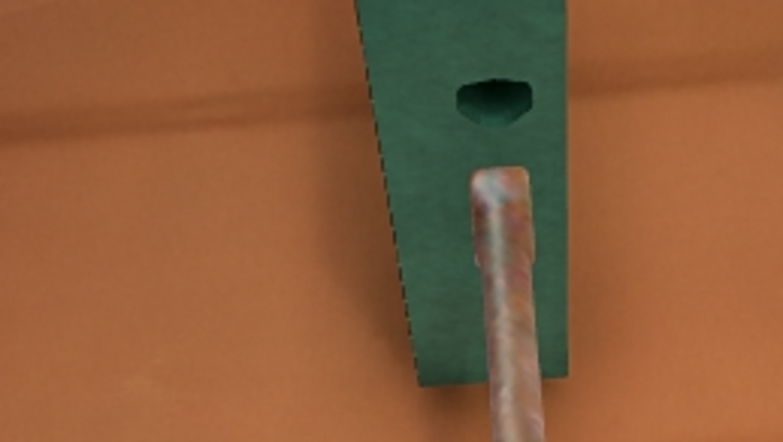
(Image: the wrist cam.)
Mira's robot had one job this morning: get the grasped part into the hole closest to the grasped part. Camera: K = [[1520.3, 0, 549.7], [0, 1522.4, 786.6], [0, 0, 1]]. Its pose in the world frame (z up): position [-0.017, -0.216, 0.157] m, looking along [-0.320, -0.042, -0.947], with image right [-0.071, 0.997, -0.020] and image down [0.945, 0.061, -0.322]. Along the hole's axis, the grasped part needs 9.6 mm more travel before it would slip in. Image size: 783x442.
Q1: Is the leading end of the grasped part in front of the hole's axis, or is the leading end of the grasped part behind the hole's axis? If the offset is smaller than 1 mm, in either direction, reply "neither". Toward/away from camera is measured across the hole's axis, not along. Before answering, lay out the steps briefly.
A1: Leading end at (499, 175), hole at (494, 104)
Gap along the axis ≈ 9.6 mm
Pushed straight in, it lands at (492, 89)
Its miss has a component of 14.8 px toward the viewer
Scale that way ≈ 8.24 px/mm
Offset = 14.8 / 8.24 = 1.8 mm
Final answer: In front

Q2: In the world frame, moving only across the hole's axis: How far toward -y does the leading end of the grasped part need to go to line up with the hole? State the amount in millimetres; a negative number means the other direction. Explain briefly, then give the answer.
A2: Move to the right ≈ 0.1 mm, along [-0.14, 0.99, 0.00]
Move away from the viewer ≈ 1.8 mm, along [0.00, 0.00, -1.00]
y: 0.1 × 0.99 + 1.8 × 0.0 = 0.1 mm
Final answer: -0.1

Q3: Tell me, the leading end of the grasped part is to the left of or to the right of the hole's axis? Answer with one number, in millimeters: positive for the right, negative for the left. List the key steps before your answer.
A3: Leading end at (499, 175), hole at (494, 104)
Gap along the axis ≈ 9.6 mm
Pushed straight in, it lands at (492, 89)
Its miss has a component of 1.1 px to the left
Scale that way ≈ 10.93 px/mm
Offset = 1.1 / 10.93 = 0.1 mm
Final answer: -0.1

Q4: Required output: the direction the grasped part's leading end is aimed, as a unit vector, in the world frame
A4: [-0.98, -0.14, -0.11]

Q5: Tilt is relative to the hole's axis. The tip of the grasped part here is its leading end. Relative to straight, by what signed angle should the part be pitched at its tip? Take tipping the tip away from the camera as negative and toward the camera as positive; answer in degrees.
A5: +6°

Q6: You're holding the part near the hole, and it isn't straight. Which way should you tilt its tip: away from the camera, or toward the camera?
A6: toward

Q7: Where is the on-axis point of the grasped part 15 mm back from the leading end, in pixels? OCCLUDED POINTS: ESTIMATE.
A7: (508, 306)

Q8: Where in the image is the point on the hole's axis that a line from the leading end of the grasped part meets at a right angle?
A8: (501, 189)
